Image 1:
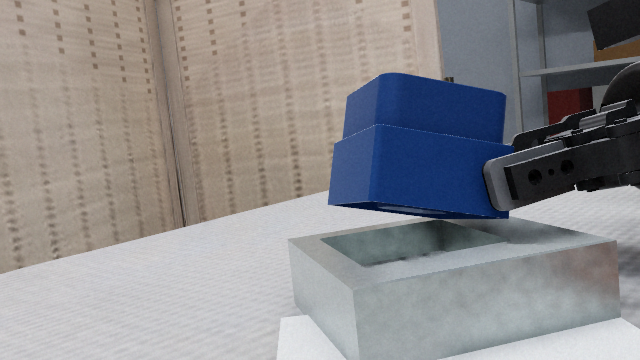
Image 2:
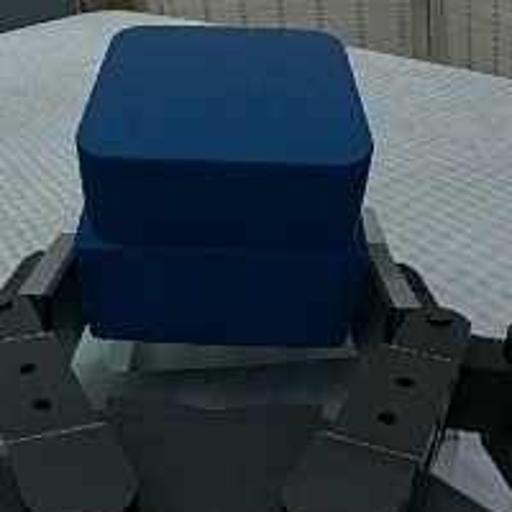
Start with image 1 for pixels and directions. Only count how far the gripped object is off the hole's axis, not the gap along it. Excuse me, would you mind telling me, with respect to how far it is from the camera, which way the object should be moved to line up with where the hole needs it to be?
Farther from the camera

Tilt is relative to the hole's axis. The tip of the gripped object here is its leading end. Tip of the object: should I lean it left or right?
Right.

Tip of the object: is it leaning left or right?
Left.

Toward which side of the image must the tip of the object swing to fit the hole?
Right

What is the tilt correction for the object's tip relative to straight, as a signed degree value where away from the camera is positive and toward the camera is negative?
+13°

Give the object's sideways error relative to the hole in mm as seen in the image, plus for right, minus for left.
+3.0 mm

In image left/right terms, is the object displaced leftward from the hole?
No
